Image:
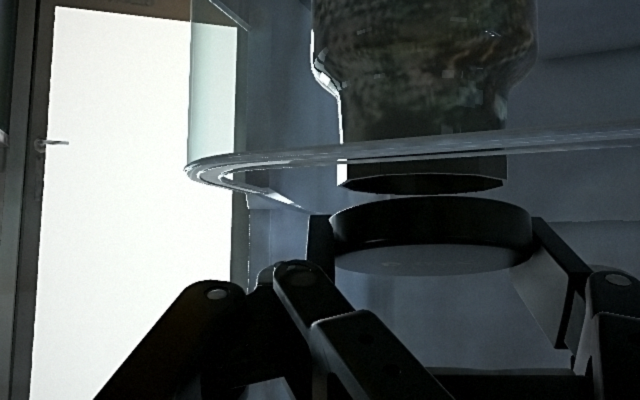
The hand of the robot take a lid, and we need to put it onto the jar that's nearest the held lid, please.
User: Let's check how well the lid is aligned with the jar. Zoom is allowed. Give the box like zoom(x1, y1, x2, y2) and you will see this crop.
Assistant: zoom(250, 10, 640, 400)
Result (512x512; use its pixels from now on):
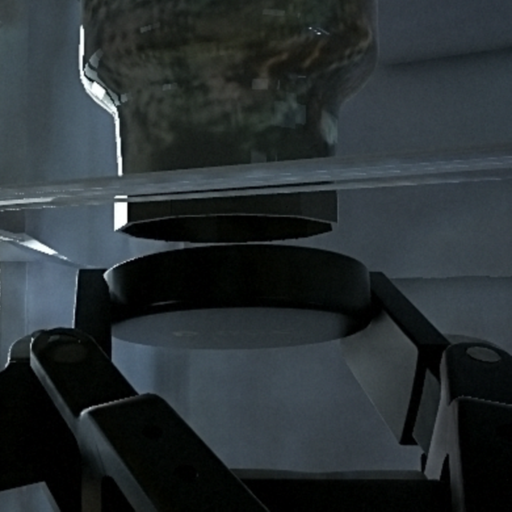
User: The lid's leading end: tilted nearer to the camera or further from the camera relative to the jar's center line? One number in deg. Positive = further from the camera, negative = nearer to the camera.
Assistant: 10
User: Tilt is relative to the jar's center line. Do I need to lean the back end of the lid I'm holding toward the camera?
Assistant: No.
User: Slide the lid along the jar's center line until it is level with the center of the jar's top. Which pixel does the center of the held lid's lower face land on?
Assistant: (230, 228)
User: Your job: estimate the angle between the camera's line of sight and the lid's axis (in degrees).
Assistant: 77 degrees
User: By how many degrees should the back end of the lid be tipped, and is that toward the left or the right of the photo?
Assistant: 2°, toward the left.
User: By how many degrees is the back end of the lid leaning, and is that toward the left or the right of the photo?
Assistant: 2°, toward the right.
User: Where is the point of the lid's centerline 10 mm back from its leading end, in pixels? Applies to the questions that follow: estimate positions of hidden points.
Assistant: (232, 323)
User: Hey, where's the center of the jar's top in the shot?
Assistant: (225, 231)
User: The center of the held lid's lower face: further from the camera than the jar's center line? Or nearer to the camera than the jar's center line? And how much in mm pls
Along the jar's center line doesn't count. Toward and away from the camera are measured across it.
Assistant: Unclear from this view: probably between 15.0 mm nearer and 4.0 mm nearer. A closer look or another angle would help.
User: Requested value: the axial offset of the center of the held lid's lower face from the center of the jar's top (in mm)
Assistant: 11.8 mm
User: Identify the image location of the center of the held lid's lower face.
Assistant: (230, 279)
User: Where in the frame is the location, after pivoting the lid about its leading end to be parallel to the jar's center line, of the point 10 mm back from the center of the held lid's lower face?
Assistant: (230, 324)
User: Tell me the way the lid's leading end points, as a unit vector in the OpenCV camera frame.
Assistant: [0.01, -0.96, 0.28]
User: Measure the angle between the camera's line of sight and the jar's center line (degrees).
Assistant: 83 degrees
